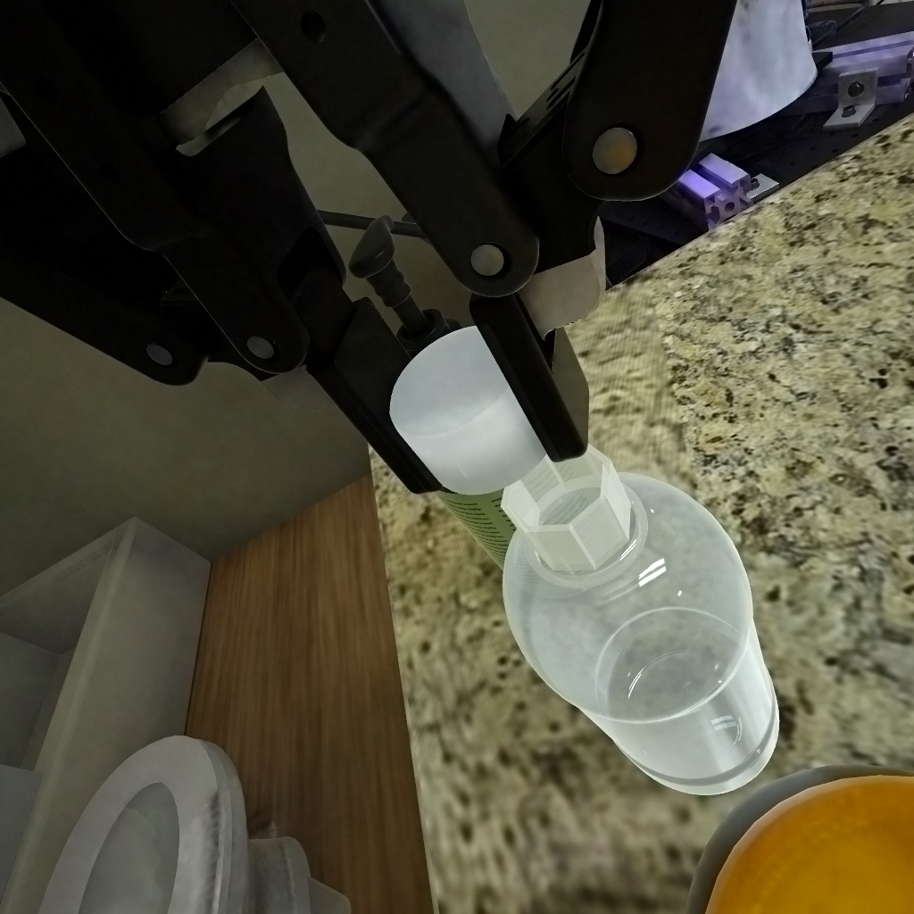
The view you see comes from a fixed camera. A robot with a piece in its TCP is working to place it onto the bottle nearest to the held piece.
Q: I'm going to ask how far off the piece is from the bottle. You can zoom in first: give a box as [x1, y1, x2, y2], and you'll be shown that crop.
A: [370, 260, 700, 590]
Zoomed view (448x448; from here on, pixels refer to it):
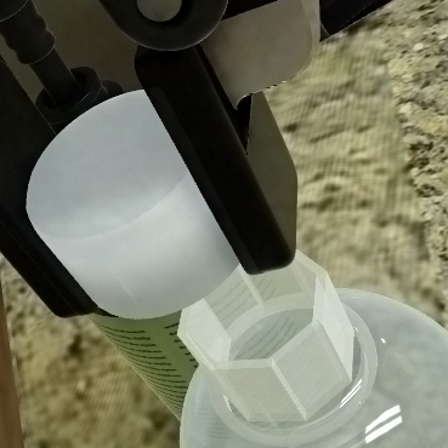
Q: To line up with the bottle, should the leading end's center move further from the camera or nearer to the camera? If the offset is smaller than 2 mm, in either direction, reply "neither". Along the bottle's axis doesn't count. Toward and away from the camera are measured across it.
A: Nearer
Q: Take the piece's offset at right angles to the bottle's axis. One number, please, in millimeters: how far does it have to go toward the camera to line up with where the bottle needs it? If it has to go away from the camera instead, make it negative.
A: +12.3 mm
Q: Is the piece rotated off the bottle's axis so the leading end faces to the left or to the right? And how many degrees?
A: 0°
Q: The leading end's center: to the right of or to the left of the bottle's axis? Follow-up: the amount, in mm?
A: 5.4 mm left
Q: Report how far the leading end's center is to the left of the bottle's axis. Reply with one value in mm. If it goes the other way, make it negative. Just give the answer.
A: +5.4
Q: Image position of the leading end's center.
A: (166, 240)
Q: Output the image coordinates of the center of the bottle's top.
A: (250, 303)
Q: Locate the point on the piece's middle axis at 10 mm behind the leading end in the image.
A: (137, 197)
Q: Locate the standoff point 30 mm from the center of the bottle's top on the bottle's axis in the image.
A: (164, 163)
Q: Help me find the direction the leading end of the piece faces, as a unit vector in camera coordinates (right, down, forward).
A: [0.47, 0.59, 0.66]
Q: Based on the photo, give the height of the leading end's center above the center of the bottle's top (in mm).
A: 8.5
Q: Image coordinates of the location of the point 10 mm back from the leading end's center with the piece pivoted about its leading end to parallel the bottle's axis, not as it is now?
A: (137, 197)
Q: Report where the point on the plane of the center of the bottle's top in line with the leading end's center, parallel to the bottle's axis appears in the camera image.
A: (188, 273)
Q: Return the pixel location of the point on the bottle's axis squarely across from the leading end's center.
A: (229, 269)
